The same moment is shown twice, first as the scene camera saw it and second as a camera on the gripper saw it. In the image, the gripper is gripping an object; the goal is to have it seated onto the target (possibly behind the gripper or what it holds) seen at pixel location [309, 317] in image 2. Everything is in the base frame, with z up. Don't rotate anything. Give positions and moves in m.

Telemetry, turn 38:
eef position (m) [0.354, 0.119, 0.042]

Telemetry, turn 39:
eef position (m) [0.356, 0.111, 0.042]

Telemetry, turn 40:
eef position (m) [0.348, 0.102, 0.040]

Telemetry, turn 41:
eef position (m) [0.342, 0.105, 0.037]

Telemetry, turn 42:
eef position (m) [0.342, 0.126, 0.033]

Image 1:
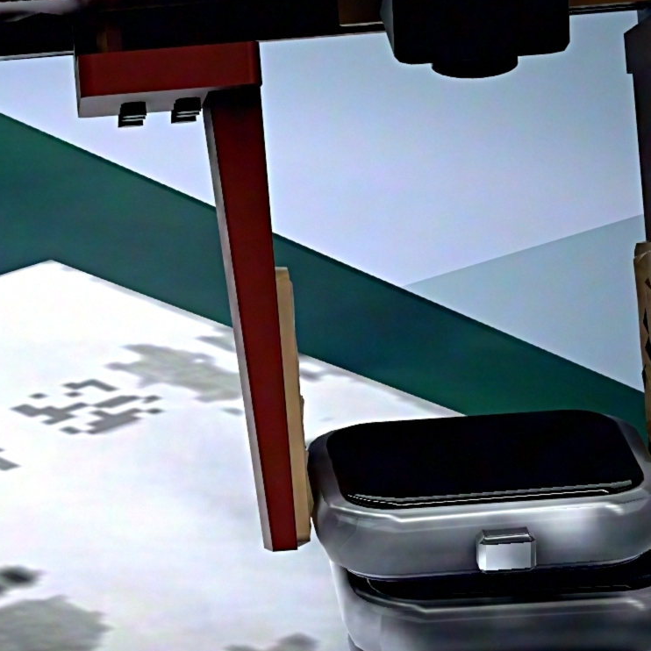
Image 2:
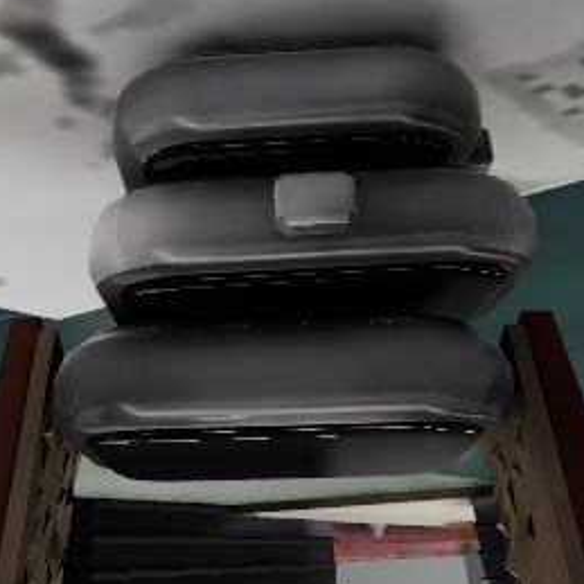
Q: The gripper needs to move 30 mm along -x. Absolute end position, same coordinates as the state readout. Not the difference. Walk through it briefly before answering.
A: Now at [0.342, 0.126, 0.033]
Move by [-0.030, 0.000, 0.000]
x: 0.342 - 0.030 = 0.312
y: 0.126 + 0.000 = 0.126
z: 0.033 + 0.000 = 0.033
Final answer: [0.312, 0.126, 0.033]
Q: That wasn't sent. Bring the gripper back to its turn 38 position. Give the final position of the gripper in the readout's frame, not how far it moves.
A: [0.354, 0.119, 0.042]
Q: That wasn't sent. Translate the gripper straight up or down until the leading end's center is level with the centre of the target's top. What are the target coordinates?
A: [0.342, 0.126, 0.031]
